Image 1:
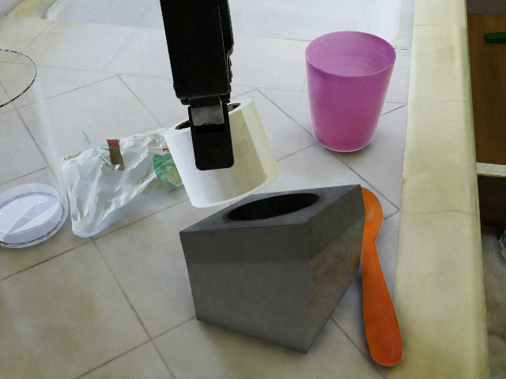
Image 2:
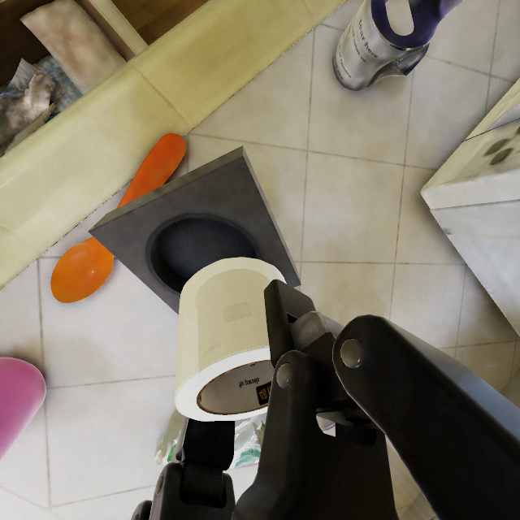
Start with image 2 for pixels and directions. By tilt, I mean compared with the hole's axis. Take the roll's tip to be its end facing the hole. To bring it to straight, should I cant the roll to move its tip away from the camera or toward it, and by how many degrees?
Tip toward the camera, 2°

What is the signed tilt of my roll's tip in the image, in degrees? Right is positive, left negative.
-10°

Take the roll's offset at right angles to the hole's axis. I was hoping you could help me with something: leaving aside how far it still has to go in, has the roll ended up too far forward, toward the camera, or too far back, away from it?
back

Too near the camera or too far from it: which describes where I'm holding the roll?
Too far from it.

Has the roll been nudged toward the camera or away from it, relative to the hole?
Away from it

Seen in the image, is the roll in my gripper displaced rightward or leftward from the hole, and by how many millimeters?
Rightward, 18.6 mm

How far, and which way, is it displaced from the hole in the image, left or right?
18.6 mm right

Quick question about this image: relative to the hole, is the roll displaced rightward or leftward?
It's displaced rightward.
